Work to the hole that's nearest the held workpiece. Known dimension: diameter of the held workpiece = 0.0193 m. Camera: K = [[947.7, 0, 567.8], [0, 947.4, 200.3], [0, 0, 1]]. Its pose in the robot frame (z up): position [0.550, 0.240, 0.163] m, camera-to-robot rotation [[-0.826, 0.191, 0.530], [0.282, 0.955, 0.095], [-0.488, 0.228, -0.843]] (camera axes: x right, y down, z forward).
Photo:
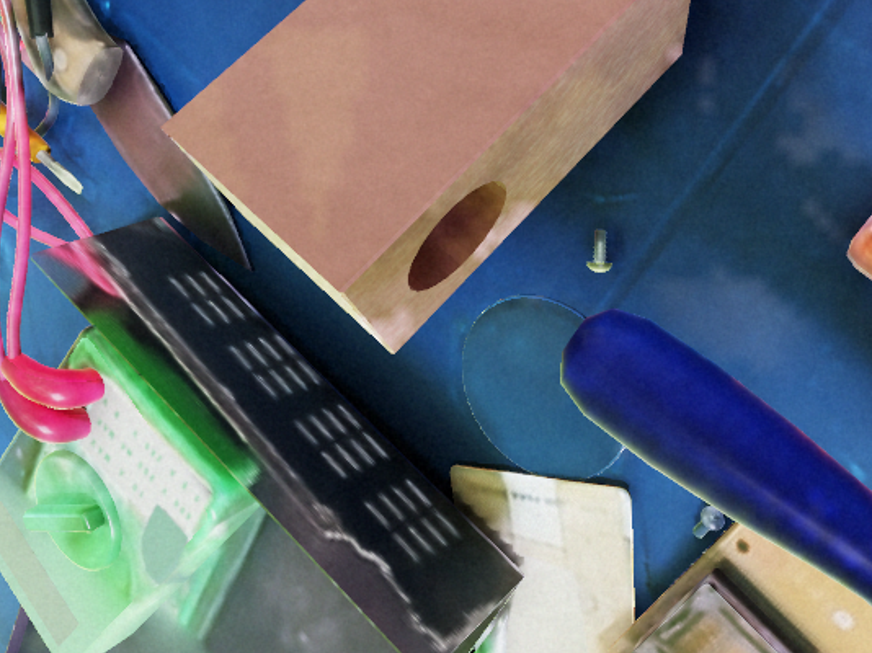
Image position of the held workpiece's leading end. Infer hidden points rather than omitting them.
(574, 335)

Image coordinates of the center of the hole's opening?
(458, 236)

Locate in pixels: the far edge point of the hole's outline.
(475, 251)

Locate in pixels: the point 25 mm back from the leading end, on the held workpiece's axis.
(700, 426)

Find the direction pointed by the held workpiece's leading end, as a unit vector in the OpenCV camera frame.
[-0.81, -0.57, 0.13]

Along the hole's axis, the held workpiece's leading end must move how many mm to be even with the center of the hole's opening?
26.4 mm

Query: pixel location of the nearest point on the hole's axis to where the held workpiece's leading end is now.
(573, 335)

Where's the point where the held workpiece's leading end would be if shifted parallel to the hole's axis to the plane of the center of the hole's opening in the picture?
(458, 236)

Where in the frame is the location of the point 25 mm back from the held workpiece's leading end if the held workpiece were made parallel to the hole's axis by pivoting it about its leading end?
(693, 438)

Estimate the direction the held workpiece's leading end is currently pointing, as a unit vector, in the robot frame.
[0.63, -0.76, 0.16]

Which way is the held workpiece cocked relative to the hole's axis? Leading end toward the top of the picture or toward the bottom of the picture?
down

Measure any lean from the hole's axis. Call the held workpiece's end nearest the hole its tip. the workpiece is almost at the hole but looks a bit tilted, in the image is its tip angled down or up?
its tip is angled down.

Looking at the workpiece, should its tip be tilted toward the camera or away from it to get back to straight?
away

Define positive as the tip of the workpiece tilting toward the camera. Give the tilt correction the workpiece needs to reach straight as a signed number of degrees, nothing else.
-8

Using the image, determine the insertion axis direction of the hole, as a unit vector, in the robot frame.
[0.65, -0.76, 0.00]
